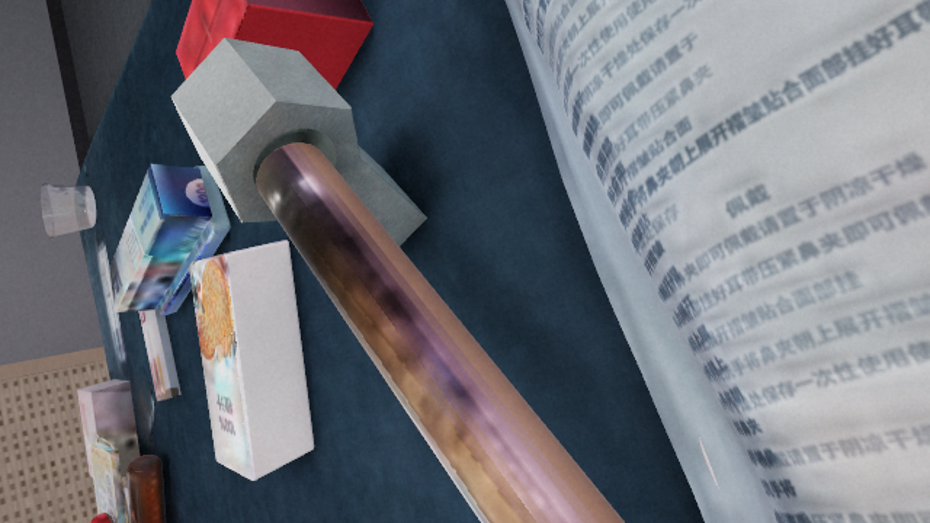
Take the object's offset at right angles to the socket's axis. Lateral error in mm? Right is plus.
-3 mm
